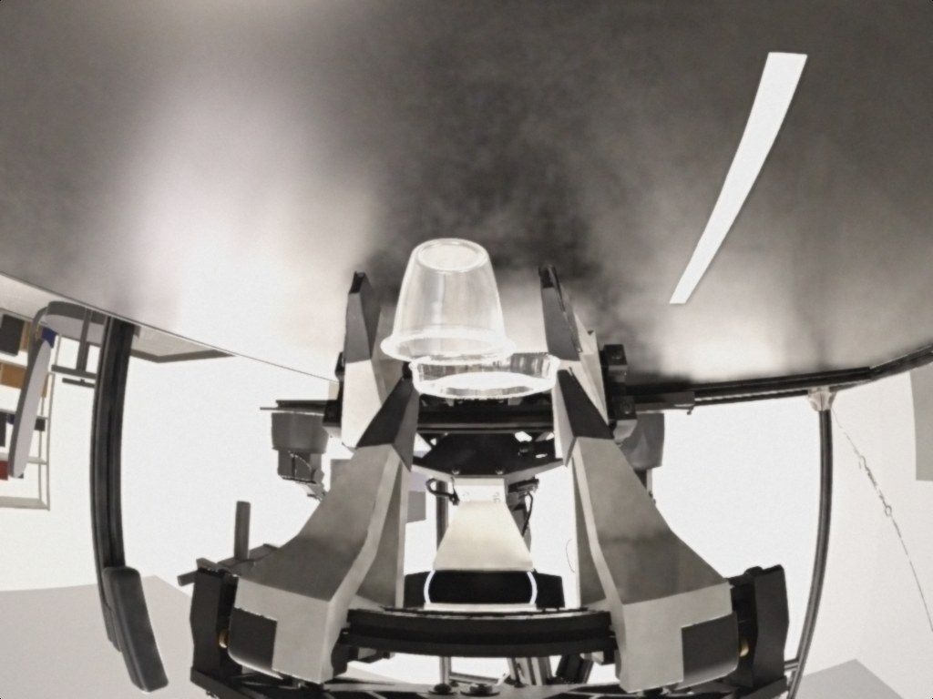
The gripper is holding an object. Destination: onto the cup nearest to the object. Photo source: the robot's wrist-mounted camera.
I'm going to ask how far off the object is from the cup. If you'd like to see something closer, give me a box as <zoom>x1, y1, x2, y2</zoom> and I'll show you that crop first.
<zoom>330, 210, 680, 560</zoom>
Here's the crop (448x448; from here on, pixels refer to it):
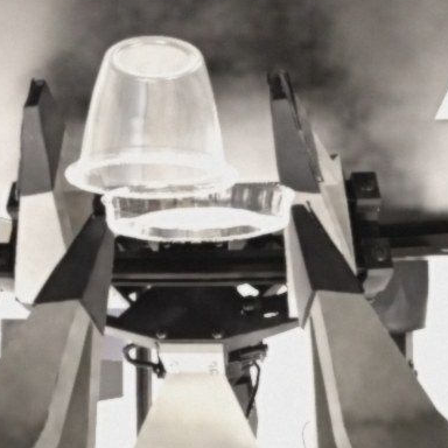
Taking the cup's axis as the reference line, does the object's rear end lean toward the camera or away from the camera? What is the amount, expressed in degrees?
toward, 1°
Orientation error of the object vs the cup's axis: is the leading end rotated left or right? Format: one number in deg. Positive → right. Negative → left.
-1
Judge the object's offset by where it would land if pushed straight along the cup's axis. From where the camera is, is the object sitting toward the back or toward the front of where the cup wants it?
front
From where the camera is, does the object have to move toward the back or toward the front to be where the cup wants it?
back
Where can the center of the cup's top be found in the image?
(151, 182)
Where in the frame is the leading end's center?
(198, 200)
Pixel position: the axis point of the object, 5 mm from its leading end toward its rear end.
(198, 220)
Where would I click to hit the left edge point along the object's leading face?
(100, 201)
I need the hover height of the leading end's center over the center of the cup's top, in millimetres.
5 mm
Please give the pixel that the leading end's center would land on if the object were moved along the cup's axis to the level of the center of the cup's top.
(197, 179)
